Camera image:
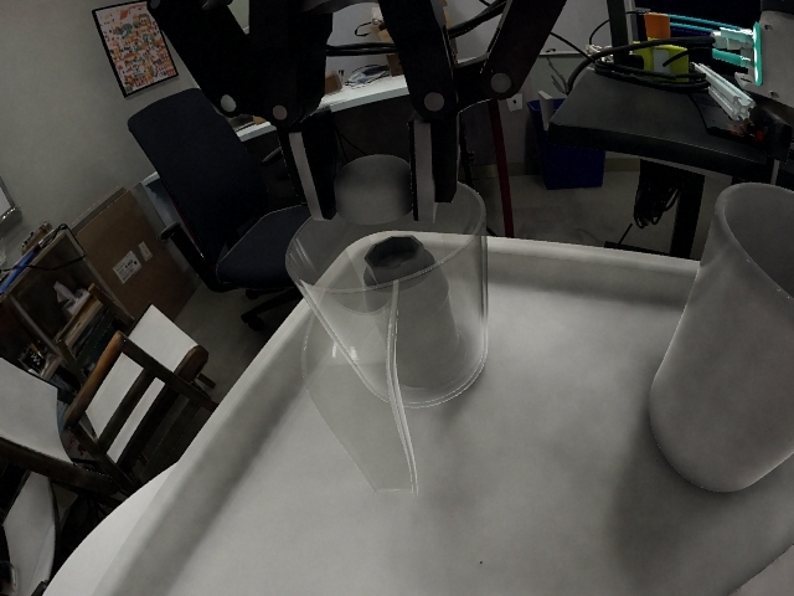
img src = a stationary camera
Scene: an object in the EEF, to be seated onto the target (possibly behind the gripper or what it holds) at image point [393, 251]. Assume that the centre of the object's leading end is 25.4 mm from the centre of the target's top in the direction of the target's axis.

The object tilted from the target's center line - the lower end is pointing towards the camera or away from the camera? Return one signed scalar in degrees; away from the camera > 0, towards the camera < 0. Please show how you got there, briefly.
Lower end at [377, 198]
10 mm back along its center line: [373, 175]
If it were straight, that would be at [369, 174]
The difference has a component of 1.7 px towards the camera
At about 0.92 px/mm, that's 1.7 / 0.92 = 1.8 mm
Its tail end leans asin(1.8 / 10) = 10° that way, so its lower end points away from the camera
Final answer: 10

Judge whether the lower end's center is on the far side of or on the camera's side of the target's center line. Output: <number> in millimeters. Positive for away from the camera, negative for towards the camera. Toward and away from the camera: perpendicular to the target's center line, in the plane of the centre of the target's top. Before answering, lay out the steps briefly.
Lower end at [377, 198], target at [393, 251]
Gap along the axis ≈ 25.4 mm
Pushed straight on, it lands at [394, 253]
Its miss has a component of 2.5 px towards the camera
Scale that way ≈ 1.31 px/mm
Offset = 2.5 / 1.31 = 1.9 mm
Final answer: -1.9

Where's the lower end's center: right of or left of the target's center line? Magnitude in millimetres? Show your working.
Lower end at [377, 198], target at [393, 251]
Gap along the axis ≈ 25.4 mm
Pushed straight on, it lands at [394, 253]
Its miss has a component of 0.8 px right
Scale that way ≈ 2.46 px/mm
Offset = 0.8 / 2.46 = 0.3 mm
Final answer: 0.3 mm right

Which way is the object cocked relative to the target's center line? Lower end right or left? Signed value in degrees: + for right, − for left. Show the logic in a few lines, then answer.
Lower end at [377, 198]
10 mm back along its center line: [373, 175]
If it were straight, that would be at [369, 174]
The difference has a component of 3.4 px right
At about 2.84 px/mm, that's 3.4 / 2.84 = 1.2 mm
Its tail end leans asin(1.2 / 10) = 7° that way, so its lower end points left
Final answer: -7
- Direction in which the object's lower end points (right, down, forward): [0.10, 0.64, 0.77]
